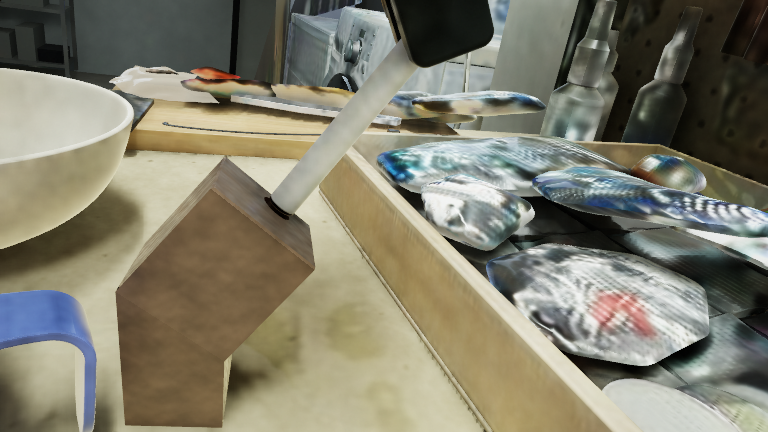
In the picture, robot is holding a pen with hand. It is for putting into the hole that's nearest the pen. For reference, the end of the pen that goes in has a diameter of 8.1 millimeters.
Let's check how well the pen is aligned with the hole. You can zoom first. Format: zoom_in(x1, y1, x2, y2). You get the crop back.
zoom_in(220, 110, 370, 260)
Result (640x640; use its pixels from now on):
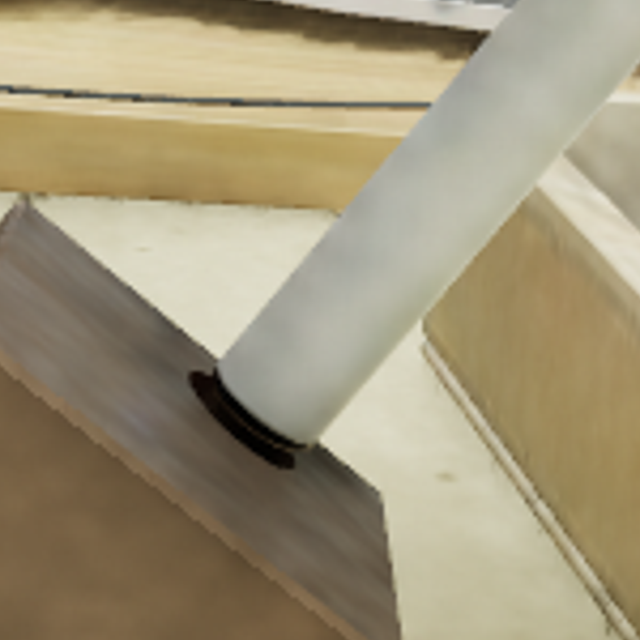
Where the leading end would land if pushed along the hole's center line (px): [248, 424]
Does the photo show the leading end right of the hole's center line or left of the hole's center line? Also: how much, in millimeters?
Right, 0.4 mm
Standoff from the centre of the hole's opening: 0.8 mm
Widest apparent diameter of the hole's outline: 141 px
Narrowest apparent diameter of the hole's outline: 36 px
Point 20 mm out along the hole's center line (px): [455, 197]
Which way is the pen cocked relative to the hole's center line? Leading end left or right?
Right
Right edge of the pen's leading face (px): [306, 455]
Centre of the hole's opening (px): [242, 420]
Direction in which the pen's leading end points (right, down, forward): [-0.65, 0.73, 0.18]
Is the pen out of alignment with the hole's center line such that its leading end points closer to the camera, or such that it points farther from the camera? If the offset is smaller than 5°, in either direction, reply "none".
none
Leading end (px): [256, 415]
